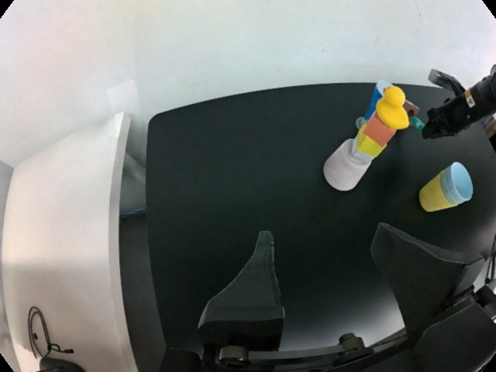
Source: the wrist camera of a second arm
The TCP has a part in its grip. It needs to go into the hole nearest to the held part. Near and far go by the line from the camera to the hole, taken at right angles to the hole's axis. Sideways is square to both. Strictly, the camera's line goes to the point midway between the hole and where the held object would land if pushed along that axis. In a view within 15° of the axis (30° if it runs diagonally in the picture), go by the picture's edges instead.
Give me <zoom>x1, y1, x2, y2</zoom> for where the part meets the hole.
<zoom>380, 80, 480, 180</zoom>
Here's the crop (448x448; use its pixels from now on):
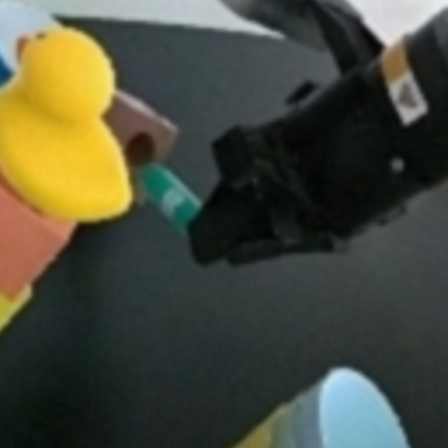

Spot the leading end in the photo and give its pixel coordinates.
(148, 175)

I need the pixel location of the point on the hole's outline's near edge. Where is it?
(129, 140)

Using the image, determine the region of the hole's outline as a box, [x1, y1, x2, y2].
[125, 132, 155, 167]

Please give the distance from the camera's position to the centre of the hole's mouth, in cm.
56.4 cm

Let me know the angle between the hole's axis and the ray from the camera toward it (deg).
43

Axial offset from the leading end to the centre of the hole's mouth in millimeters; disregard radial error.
Unclear from this far: roughly 0 to 54 mm. A closer look would settle it.

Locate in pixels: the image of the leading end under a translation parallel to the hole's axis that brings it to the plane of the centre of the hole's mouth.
(143, 170)

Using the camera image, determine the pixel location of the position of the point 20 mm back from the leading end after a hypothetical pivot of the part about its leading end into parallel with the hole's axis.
(168, 192)

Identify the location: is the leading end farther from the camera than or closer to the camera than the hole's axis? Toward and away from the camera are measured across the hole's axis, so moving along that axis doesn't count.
farther

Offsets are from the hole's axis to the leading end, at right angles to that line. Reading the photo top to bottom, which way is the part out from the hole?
Toward the bottom

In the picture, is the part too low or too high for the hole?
It's too low in the picture.

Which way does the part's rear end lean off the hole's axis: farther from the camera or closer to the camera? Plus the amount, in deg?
3° farther
